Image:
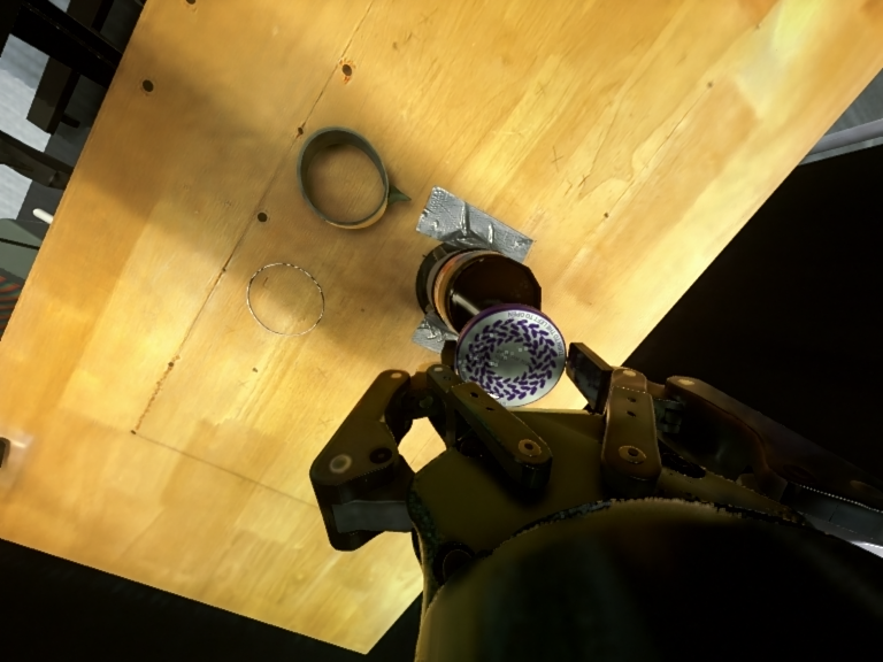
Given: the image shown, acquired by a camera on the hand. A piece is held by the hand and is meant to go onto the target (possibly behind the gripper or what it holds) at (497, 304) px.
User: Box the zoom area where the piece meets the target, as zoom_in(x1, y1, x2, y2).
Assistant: zoom_in(330, 150, 630, 450)
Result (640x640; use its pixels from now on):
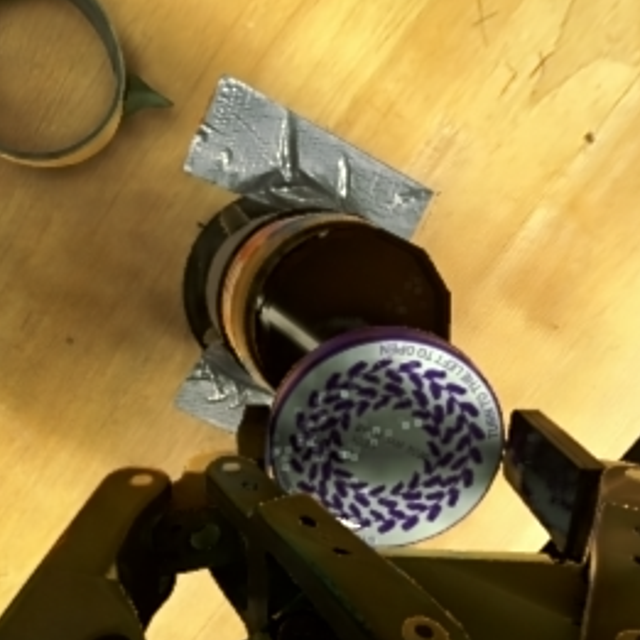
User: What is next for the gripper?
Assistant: Swing the piece's back end 9° to the right and 4° toward the top of the picture, pivoting on its leading end. Shift the piece 0.0037 m to the left and 0.0298 m toward the top of the picture. Then push it straight on.
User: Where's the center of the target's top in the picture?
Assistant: (358, 329)
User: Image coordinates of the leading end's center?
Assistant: (379, 436)
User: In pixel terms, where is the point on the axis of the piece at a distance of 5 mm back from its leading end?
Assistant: (382, 443)
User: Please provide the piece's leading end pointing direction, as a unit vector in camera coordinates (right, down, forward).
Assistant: [0.07, -0.31, 0.95]
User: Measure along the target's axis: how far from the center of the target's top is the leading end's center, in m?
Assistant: 0.0139 m
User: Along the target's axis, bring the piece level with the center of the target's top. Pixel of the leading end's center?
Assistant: (364, 422)
